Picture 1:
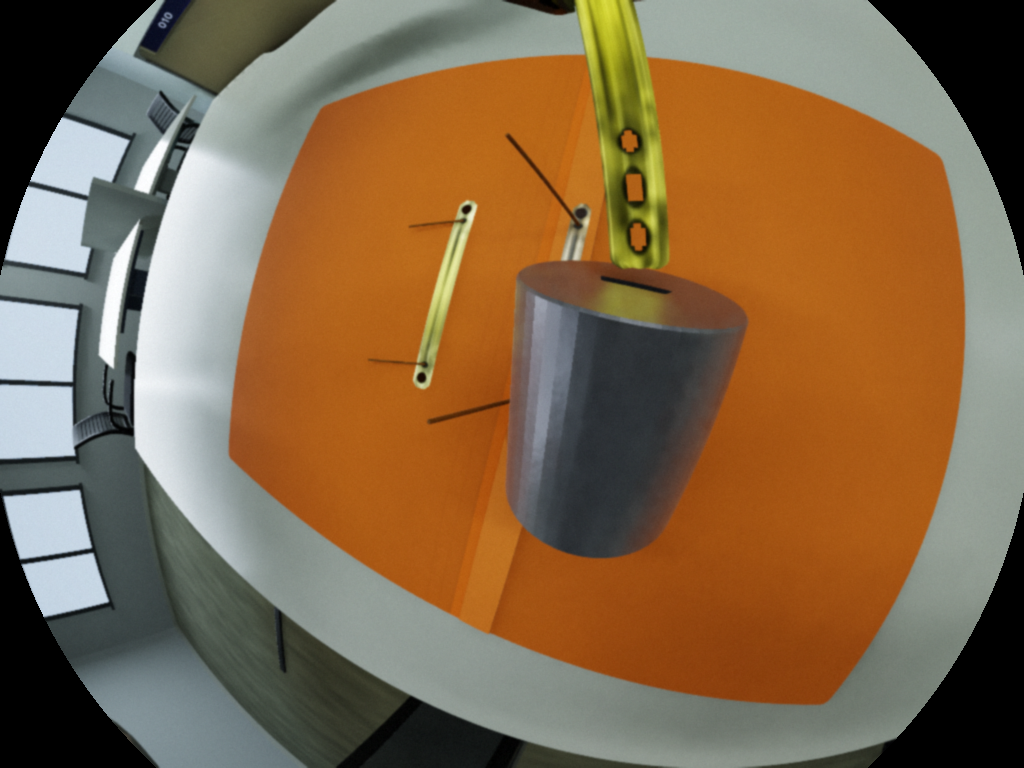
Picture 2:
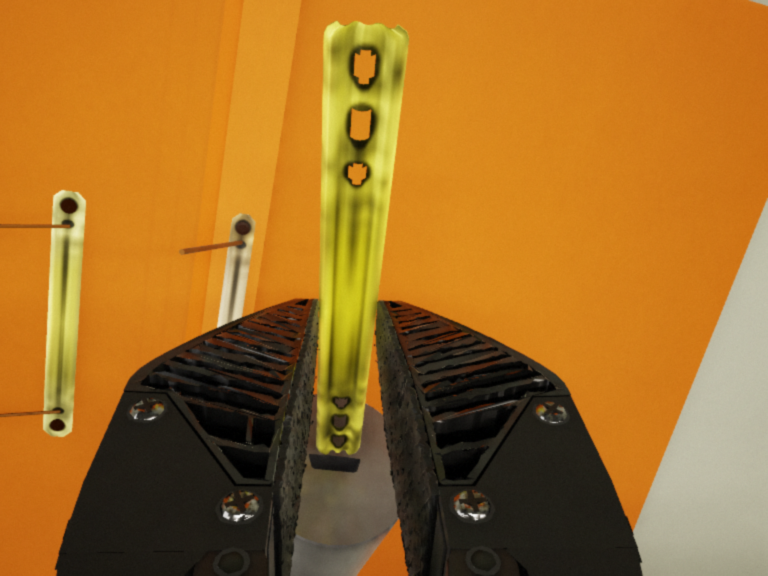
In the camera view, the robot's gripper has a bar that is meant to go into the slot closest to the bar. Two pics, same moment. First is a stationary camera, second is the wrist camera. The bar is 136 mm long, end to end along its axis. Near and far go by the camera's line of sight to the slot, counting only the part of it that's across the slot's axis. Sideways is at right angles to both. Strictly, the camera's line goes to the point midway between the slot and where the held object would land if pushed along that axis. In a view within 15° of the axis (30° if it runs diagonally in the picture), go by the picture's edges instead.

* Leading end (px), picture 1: [639, 268]
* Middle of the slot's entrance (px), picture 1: [634, 284]
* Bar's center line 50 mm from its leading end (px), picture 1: [615, 55]
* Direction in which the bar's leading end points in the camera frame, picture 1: [0.12, 0.90, 0.42]
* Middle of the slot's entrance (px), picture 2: [334, 463]
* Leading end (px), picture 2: [337, 451]
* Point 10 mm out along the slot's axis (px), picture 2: [341, 448]
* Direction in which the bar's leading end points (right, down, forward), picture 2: [-0.09, 0.67, 0.73]
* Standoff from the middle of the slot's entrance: 3.5 mm
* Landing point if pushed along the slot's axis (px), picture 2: [335, 457]
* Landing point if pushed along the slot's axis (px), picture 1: [637, 283]
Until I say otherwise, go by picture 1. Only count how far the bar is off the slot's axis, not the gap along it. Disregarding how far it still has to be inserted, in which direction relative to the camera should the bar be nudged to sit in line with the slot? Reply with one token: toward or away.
toward
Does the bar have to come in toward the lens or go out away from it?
in
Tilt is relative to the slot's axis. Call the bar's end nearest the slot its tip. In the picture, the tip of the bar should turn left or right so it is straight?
left
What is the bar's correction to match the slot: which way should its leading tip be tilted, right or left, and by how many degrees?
Left, 10.7 degrees
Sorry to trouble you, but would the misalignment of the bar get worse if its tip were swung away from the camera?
No
